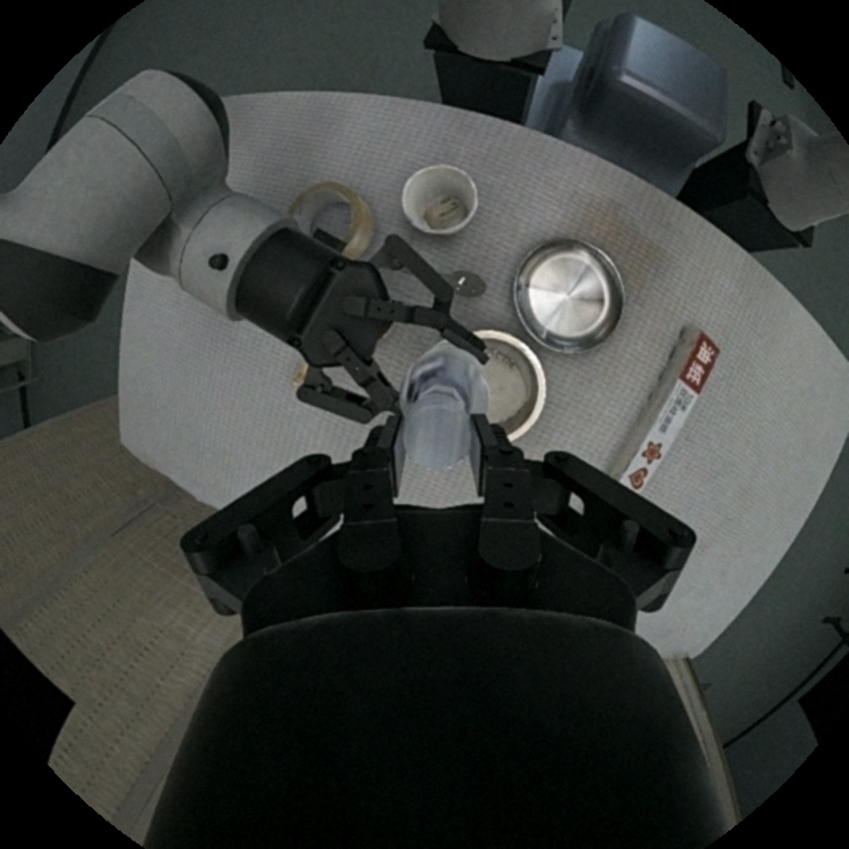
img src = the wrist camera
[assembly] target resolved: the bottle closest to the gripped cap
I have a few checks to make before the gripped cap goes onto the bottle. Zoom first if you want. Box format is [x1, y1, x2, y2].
[360, 350, 500, 490]
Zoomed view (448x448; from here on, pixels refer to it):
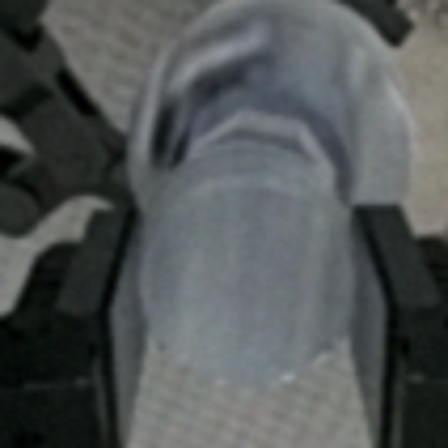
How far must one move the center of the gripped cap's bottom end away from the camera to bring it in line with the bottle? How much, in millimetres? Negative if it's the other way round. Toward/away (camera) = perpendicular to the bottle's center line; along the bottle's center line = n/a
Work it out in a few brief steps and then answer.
Leading end at [245, 244], bottle at [252, 206]
Gap along the axis ≈ 11.2 mm
Pushed straight on, it lands at [253, 221]
Its miss has a component of 14.8 px away from the camera
Scale that way ≈ 6.07 px/mm
Offset = 14.8 / 6.07 = 2.4 mm
Final answer: -2.4
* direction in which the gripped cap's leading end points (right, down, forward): [0.02, -0.36, 0.93]
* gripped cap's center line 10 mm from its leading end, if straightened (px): [238, 266]
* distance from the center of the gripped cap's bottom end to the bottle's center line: 2.6 mm
